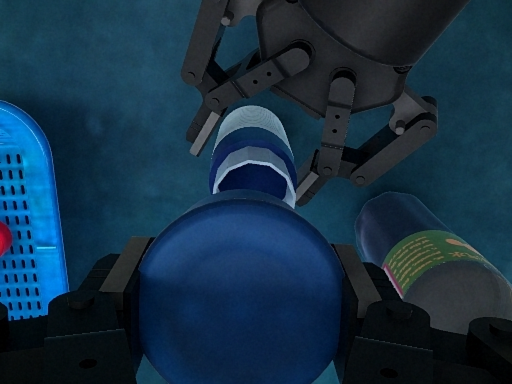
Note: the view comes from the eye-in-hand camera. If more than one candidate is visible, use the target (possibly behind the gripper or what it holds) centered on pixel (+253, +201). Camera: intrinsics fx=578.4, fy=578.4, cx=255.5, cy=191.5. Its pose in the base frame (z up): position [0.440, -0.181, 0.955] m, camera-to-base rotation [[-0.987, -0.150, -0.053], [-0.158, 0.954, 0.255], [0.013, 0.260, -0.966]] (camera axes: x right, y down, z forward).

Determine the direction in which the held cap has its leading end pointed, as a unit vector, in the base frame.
[-0.01, 0.13, -0.99]
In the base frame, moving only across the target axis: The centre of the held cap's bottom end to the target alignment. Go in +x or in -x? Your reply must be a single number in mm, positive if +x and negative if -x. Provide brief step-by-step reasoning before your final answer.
Move right ≈ 4.4 mm, along [-0.99, -0.16, 0.00]
Move down in the image ≈ 10.0 mm, along [-0.16, 0.99, 0.00]
x: 4.4 × -0.99 + 10.0 × -0.16 = -6.0 mm
So: -6.0
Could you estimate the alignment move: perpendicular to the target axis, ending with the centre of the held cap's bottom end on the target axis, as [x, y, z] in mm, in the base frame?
[-6.0, 9.2, 0.0]
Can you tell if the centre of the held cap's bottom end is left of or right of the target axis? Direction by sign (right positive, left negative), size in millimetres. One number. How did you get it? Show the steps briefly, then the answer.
Leading end at (241, 266), target at (253, 201)
Gap along the axis ≈ 102.9 mm
Pushed straight on, it lands at (244, 180)
Its miss has a component of 9.6 px left
Scale that way ≈ 2.17 px/mm
Offset = 9.6 / 2.17 = 4.4 mm
So: -4.4
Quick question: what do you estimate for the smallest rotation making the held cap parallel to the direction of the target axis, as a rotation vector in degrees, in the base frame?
[-7, -1, 0]
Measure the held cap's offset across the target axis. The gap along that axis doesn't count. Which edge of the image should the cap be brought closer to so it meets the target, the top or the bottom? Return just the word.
bottom
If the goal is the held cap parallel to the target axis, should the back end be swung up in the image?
no
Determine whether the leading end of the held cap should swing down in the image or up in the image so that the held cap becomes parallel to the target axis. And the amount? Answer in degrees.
up, 7°
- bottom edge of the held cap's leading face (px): (241, 342)
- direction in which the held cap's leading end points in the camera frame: [-0.02, -0.13, 0.99]
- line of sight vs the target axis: 16°
